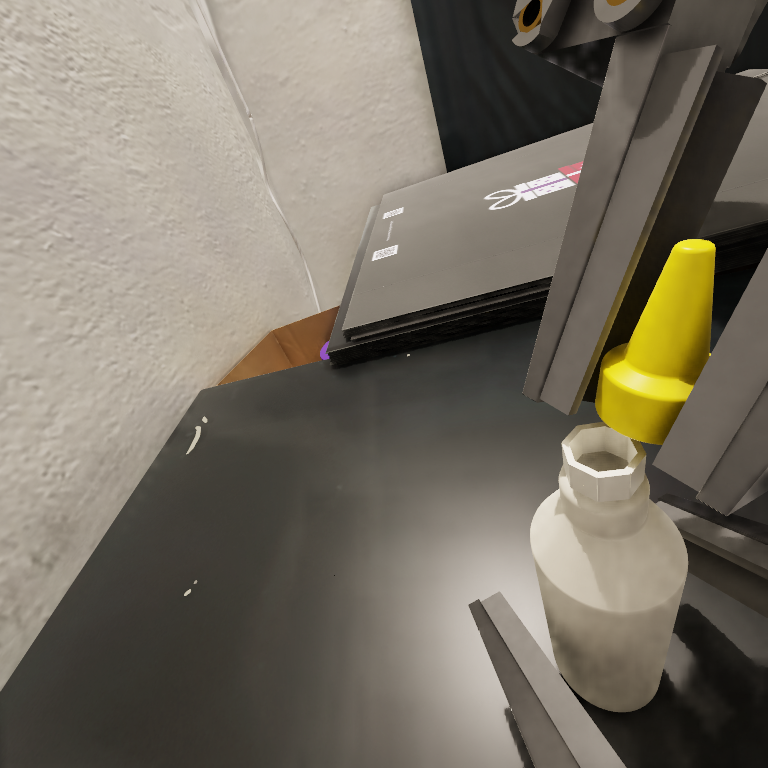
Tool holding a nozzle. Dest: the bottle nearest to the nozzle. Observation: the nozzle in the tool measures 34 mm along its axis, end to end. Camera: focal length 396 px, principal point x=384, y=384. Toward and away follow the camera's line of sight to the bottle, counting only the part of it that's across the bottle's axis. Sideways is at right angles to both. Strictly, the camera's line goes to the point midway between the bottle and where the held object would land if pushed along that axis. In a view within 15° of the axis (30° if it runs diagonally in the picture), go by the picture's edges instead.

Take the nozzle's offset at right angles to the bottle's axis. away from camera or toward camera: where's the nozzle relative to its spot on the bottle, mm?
away from camera, 7 mm
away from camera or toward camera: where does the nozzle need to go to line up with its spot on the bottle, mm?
toward camera, 7 mm
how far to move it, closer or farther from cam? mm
closer, 7 mm
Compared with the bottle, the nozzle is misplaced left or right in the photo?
Right
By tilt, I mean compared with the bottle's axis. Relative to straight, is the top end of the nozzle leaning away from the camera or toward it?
It leans 5 degrees away from the camera.
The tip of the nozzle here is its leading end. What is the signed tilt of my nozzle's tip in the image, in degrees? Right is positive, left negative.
-6°
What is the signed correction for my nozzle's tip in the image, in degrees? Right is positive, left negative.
6°
